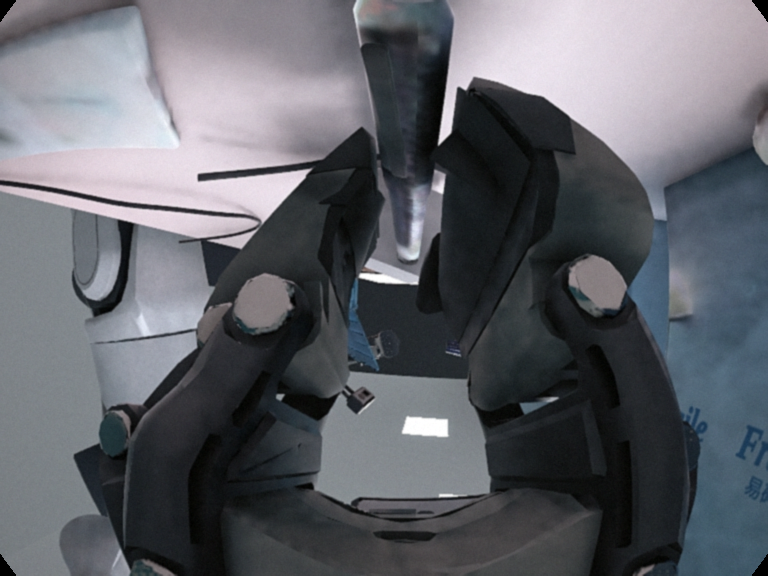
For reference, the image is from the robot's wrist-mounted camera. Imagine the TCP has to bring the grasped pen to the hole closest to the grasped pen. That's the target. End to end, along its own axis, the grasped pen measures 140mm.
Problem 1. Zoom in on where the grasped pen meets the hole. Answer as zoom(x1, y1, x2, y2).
zoom(360, 200, 460, 300)
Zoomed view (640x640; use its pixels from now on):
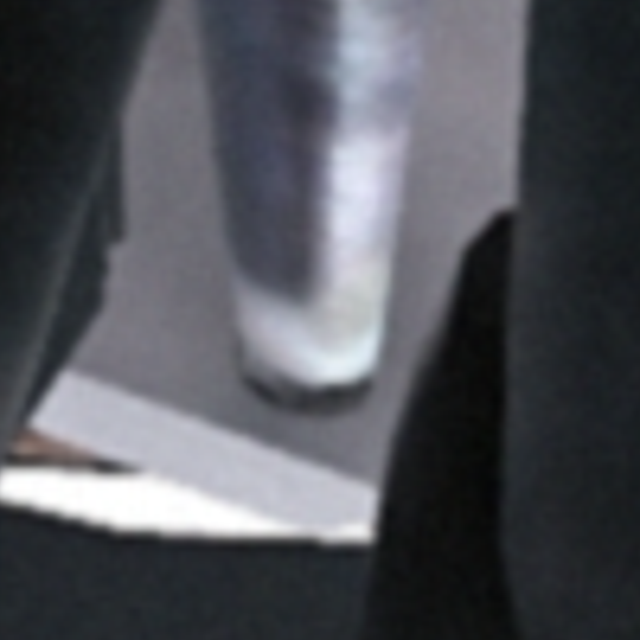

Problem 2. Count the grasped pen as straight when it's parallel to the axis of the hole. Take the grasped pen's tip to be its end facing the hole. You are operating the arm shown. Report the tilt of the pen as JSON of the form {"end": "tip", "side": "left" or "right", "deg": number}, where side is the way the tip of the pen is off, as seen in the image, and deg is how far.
{"end": "tip", "side": "right", "deg": 12.0}

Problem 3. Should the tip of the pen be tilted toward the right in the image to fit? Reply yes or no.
no

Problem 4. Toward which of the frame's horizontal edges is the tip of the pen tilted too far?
Toward the bottom edge
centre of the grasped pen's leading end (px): (307, 367)
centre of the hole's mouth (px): (302, 369)
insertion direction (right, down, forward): [-0.13, 0.02, 0.99]
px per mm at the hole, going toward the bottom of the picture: 12.3
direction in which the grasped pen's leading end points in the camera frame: [0.08, 0.12, 0.99]

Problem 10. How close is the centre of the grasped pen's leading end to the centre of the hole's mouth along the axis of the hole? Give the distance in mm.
Unclear from nearly end-on: probably 0 to 6 mm. A side view would settle it.
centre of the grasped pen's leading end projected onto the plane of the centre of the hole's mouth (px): (302, 370)
